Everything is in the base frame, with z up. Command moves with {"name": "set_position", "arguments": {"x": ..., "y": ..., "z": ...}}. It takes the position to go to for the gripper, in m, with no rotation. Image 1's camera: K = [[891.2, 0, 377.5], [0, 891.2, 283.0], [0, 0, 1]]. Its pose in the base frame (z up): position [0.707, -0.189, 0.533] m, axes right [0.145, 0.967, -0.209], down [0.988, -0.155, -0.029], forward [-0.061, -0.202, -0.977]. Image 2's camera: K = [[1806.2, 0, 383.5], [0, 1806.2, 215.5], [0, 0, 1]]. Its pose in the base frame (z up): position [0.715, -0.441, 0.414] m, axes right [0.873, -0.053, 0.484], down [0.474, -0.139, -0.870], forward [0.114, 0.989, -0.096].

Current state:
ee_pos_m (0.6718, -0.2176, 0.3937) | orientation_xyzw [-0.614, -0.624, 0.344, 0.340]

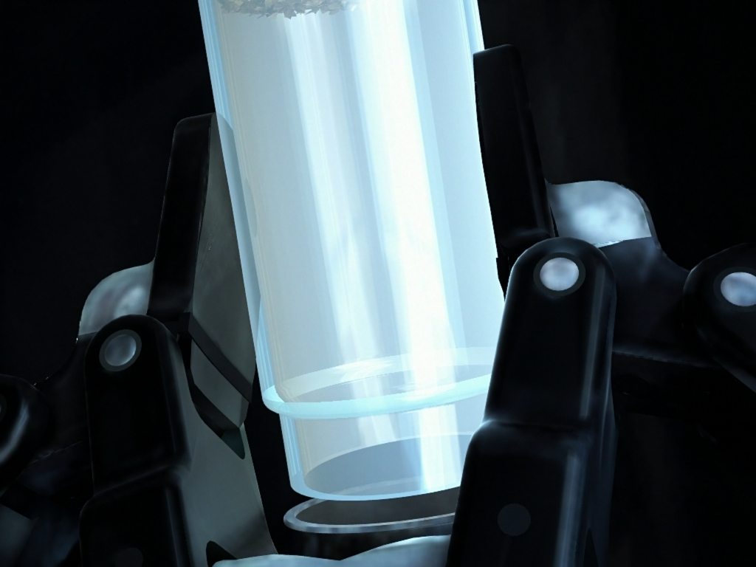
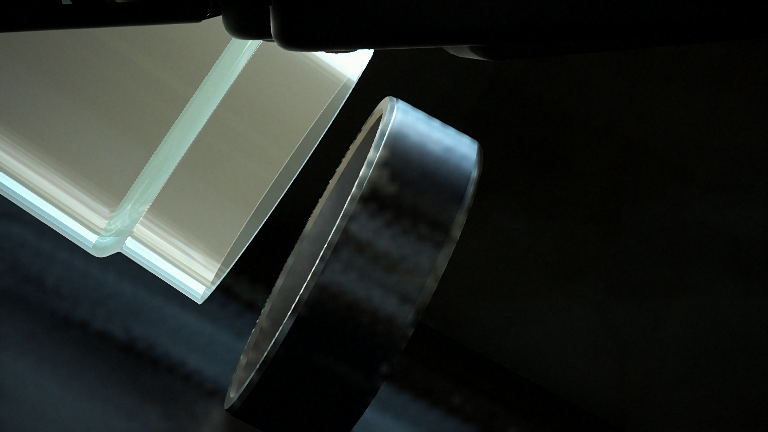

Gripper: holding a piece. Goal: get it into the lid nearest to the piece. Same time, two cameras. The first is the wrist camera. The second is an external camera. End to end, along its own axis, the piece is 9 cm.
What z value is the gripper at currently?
0.3937 m
